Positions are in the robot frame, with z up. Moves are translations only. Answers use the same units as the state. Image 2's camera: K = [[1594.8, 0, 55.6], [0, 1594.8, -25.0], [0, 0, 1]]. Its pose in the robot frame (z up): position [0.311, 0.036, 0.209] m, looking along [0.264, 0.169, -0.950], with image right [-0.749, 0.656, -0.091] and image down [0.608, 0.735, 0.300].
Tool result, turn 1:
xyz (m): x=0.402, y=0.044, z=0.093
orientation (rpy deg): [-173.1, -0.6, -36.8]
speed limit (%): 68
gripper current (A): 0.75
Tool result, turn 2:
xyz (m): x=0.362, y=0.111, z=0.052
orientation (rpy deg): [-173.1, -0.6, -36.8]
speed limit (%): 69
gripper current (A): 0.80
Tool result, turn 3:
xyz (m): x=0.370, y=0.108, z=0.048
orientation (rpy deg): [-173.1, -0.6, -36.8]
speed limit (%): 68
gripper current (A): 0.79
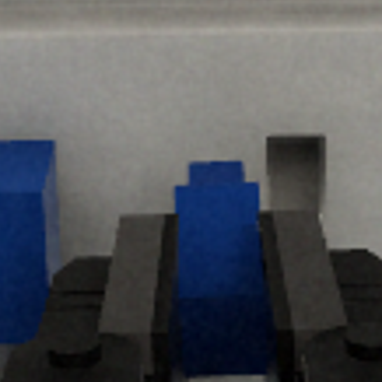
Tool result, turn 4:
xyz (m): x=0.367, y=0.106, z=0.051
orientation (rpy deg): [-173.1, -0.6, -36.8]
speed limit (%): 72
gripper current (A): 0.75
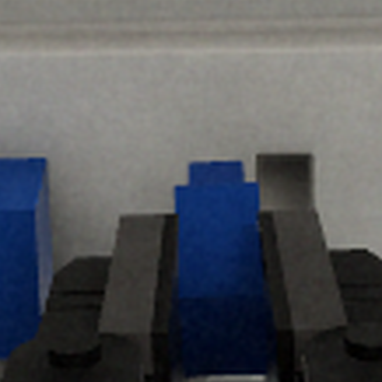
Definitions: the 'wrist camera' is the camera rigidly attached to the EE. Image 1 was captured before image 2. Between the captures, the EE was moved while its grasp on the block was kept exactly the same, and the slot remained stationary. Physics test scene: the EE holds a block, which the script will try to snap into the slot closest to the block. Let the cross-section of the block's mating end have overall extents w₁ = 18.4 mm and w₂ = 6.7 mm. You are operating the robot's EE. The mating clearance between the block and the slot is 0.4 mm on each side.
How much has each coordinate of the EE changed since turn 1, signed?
x=-0.035, y=0.062, z=-0.042
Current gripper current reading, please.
0.75 A
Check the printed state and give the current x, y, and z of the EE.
x=0.367, y=0.106, z=0.051
